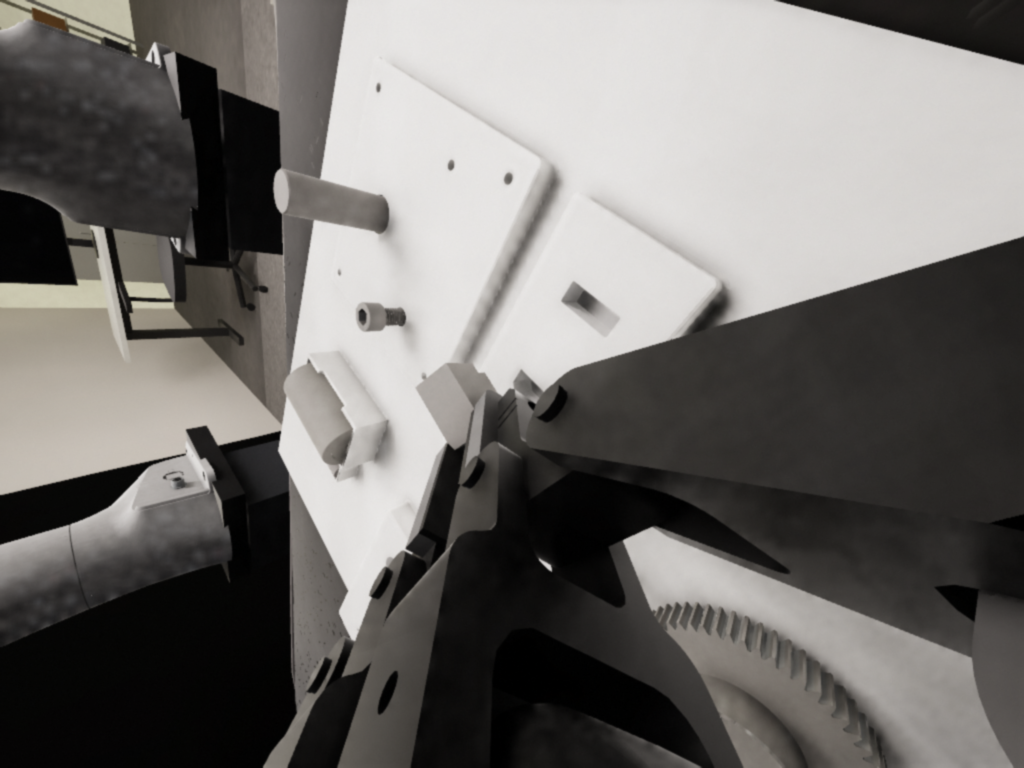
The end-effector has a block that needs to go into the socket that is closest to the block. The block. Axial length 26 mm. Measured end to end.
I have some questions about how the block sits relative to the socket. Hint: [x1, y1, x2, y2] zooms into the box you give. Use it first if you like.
[380, 290, 620, 530]
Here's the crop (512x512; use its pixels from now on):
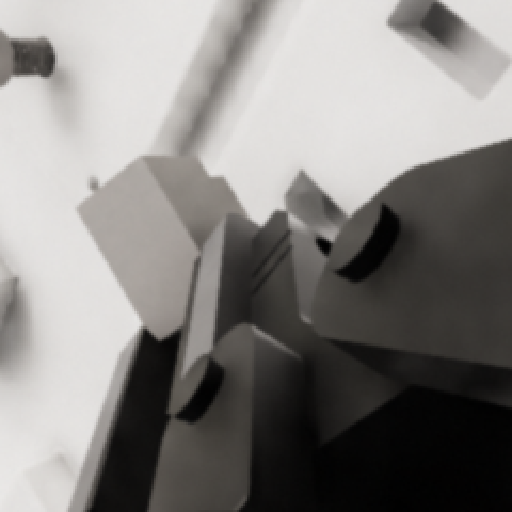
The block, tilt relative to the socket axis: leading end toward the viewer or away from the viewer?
Away
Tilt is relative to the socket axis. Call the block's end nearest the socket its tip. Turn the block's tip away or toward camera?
toward
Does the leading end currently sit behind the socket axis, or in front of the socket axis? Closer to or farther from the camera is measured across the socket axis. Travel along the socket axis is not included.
Behind
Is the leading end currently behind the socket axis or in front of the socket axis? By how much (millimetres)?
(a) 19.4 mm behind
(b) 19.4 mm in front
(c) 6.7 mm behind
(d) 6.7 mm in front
c
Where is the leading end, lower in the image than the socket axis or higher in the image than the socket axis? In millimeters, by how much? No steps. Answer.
3.4 mm higher
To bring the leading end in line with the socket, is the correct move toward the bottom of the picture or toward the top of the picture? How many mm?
3.4 mm down
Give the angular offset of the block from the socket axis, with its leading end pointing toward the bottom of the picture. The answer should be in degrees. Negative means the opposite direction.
1
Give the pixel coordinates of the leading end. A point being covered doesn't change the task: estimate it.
x=231, y=232
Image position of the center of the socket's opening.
x=322, y=227
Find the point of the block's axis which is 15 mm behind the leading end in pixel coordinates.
x=187, y=241
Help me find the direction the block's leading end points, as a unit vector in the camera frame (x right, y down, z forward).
[0.35, -0.05, 0.94]
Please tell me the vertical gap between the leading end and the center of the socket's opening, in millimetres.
14.5
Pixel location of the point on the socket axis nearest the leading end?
x=266, y=244
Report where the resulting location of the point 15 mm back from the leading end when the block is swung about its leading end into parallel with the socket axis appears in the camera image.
x=160, y=251
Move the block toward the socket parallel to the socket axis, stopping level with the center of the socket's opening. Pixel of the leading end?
x=287, y=216
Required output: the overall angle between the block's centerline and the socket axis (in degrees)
20
